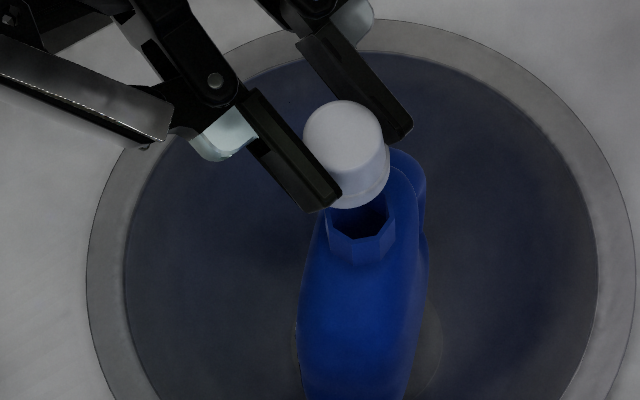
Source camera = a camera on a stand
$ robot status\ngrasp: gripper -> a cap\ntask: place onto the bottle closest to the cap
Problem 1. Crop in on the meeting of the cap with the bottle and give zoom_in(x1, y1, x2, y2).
zoom_in(190, 10, 450, 270)
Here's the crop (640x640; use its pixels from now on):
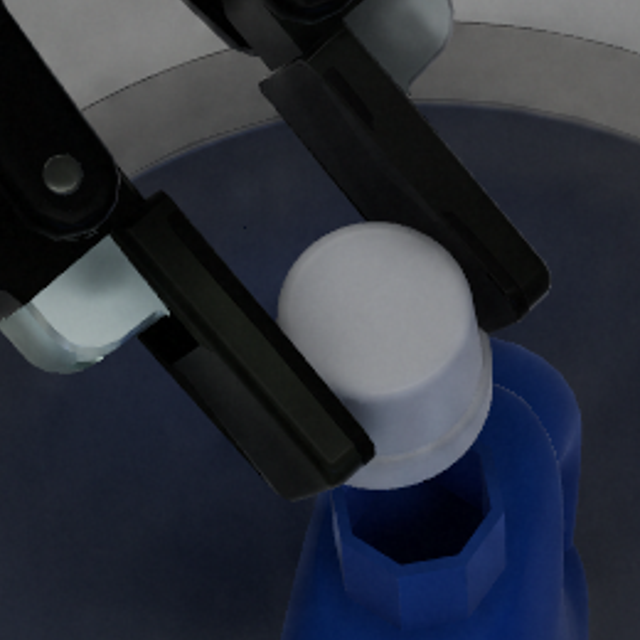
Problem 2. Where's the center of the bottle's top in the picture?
(417, 494)
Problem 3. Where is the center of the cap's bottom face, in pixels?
(380, 385)
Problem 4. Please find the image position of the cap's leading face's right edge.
(492, 378)
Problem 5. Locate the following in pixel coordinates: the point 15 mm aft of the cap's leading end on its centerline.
(376, 335)
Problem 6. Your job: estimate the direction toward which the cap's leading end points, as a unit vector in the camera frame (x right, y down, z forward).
[0.03, 0.36, 0.93]
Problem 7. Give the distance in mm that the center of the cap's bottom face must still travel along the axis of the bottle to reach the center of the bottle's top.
7 mm
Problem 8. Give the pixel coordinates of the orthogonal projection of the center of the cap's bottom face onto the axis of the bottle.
(415, 472)
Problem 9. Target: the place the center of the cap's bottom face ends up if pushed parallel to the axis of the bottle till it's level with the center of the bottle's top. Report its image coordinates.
(381, 408)
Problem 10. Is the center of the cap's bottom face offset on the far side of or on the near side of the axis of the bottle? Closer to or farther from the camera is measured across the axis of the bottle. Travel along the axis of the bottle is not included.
Far side
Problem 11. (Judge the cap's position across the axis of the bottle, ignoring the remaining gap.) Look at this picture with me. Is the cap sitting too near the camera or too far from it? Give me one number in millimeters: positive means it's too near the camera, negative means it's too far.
-11 mm
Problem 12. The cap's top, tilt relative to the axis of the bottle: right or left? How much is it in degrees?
0.0 degrees
